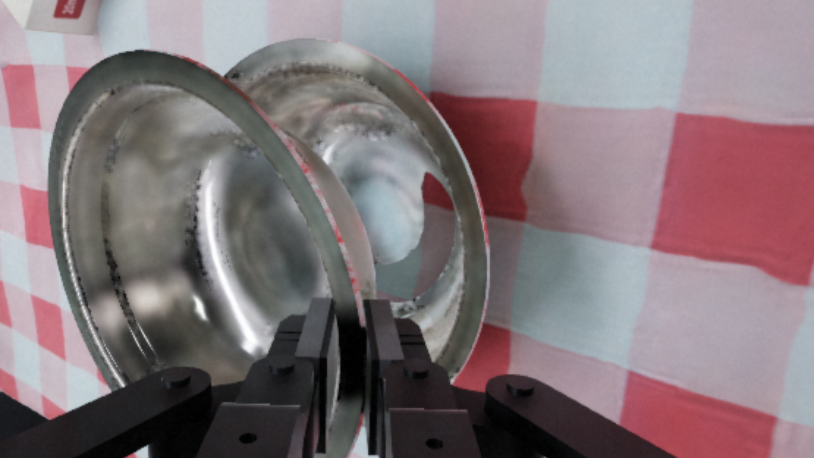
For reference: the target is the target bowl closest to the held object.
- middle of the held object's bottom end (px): (283, 251)
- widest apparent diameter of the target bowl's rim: 355 px
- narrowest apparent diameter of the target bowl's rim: 259 px
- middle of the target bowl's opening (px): (309, 241)
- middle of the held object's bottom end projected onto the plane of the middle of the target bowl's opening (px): (298, 246)
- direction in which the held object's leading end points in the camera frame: [0.59, -0.28, 0.75]

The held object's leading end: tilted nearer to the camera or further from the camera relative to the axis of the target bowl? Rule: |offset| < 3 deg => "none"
none
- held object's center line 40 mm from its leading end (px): (187, 291)
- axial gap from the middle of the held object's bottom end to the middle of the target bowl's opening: 7.6 mm

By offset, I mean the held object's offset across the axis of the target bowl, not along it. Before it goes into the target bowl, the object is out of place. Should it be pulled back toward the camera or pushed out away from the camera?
Pulled back

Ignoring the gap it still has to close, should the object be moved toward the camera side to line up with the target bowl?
Yes

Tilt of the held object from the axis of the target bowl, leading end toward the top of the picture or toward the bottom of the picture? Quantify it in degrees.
up, 3 deg
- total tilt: 4 deg
